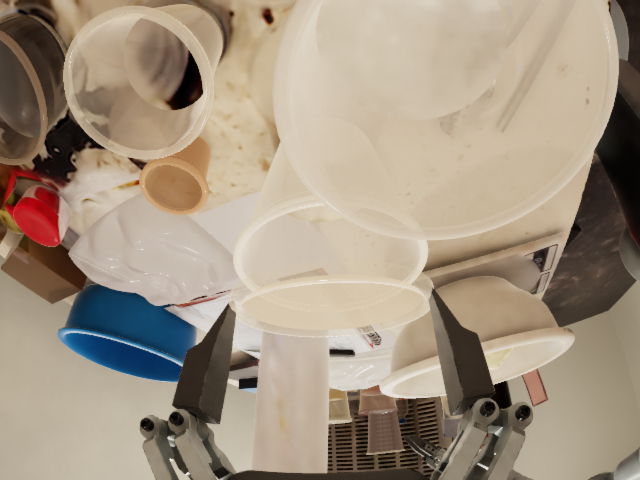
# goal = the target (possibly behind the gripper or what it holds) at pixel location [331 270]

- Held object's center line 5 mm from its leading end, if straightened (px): (332, 311)
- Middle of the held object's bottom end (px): (332, 303)
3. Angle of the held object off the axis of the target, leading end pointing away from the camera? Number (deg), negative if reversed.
-9
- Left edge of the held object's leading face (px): (234, 305)
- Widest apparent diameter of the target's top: 195 px
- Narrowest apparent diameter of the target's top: 113 px
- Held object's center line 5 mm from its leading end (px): (332, 312)
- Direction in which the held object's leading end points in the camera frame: [-0.03, -0.87, 0.49]
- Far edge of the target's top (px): (333, 312)
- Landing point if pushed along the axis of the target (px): (330, 271)
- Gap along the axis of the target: 20.0 mm
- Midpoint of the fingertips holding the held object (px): (329, 283)
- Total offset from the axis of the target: 1.1 mm
